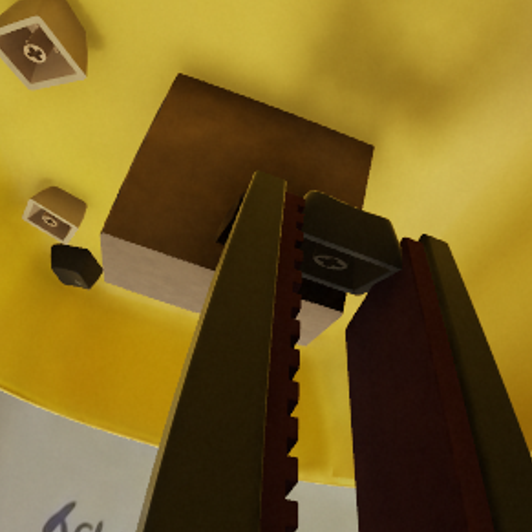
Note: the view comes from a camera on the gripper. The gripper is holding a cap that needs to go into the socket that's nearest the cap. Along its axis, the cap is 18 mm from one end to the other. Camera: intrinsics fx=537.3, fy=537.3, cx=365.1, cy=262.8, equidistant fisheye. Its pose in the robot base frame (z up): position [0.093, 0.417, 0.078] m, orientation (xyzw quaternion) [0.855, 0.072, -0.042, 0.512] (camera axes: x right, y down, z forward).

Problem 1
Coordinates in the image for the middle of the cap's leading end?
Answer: [317, 253]

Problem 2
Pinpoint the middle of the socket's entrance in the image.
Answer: [274, 231]

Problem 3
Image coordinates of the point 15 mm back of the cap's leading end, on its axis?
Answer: [350, 229]

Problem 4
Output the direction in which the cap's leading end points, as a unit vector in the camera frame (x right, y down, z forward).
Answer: [-0.40, 0.22, 0.89]

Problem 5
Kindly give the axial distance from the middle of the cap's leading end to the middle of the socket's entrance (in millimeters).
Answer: 4 mm

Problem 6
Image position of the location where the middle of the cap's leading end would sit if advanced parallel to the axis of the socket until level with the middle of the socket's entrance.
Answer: [310, 262]

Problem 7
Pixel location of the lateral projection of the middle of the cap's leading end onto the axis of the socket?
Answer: [280, 221]

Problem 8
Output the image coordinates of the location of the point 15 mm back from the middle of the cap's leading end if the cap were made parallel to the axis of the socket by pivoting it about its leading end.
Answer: [350, 212]

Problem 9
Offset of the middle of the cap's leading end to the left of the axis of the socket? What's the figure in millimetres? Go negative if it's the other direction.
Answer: -7

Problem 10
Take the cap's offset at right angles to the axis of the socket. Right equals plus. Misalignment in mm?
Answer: 7 mm

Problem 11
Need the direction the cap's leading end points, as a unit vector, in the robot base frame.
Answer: [-0.36, -0.92, -0.17]

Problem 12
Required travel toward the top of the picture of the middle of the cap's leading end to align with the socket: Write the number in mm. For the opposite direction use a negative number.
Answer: 5

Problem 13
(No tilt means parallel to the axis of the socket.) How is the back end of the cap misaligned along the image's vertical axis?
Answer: Tilted down

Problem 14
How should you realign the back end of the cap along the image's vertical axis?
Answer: Tilt it up

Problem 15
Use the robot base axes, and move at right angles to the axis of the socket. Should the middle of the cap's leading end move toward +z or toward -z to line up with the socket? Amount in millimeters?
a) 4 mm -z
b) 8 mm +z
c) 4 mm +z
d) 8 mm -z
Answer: a

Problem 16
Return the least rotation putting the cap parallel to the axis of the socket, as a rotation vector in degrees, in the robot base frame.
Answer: [-9, 3, 2]
